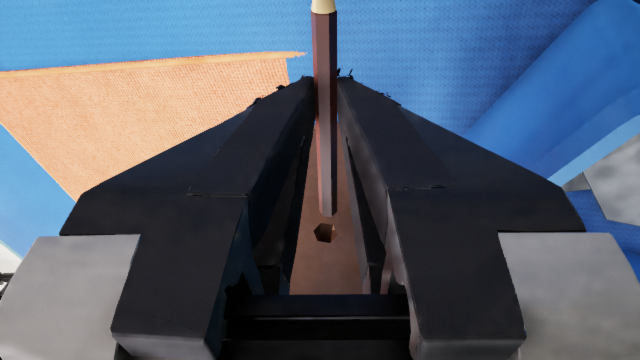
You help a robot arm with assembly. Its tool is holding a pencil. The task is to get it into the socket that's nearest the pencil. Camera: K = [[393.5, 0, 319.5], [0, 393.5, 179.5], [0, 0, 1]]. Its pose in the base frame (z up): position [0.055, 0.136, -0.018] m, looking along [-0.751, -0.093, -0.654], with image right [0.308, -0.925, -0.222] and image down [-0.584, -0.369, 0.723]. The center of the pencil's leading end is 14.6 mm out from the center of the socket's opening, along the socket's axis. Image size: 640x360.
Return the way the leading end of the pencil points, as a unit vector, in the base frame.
[-0.93, -0.36, 0.09]
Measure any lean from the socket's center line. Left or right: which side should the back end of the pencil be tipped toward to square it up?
Right
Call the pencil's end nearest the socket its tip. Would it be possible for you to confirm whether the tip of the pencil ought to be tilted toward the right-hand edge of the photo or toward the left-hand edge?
It ought to be tilted toward the left-hand edge.
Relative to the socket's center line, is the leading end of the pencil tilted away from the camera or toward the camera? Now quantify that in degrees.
Toward, 6 degrees
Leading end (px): [328, 211]
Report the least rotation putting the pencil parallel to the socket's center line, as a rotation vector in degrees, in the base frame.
[1, -5, -6]
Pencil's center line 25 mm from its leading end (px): [327, 161]
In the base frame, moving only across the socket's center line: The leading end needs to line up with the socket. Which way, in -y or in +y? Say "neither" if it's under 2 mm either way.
neither
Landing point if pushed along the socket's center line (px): [325, 232]
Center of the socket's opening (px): [325, 232]
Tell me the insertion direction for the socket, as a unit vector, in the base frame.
[-0.97, -0.26, 0.00]
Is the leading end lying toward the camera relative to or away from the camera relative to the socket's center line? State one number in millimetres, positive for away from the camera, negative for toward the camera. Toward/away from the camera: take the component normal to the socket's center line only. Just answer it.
+0.2
